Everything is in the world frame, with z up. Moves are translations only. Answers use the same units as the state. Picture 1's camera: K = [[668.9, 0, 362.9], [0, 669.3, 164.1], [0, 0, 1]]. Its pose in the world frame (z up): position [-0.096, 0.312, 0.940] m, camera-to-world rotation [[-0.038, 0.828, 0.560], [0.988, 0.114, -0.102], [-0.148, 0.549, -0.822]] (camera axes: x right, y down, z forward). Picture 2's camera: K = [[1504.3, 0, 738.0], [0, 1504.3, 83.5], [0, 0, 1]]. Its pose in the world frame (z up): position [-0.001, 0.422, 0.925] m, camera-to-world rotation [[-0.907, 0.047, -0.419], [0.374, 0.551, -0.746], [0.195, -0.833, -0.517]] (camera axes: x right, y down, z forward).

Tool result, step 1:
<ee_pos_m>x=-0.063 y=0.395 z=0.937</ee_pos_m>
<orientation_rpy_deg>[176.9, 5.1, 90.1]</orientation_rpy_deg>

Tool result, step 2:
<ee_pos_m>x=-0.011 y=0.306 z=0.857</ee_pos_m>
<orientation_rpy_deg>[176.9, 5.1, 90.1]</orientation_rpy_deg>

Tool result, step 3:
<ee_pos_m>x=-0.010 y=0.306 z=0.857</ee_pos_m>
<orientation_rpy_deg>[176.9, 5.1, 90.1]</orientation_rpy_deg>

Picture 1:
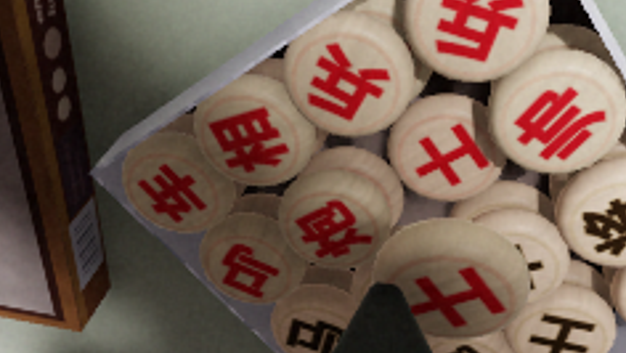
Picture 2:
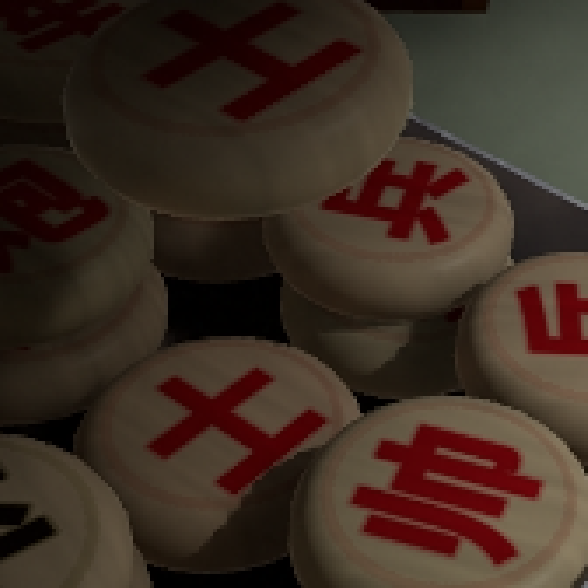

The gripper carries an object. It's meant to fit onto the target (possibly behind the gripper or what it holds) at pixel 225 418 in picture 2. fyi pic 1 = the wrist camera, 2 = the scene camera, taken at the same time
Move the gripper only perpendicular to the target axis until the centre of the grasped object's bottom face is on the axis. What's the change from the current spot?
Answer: x=0.001 y=-0.002 z=0.000

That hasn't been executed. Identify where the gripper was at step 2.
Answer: x=-0.011 y=0.306 z=0.857

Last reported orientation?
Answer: [176.9, 5.1, 90.1]
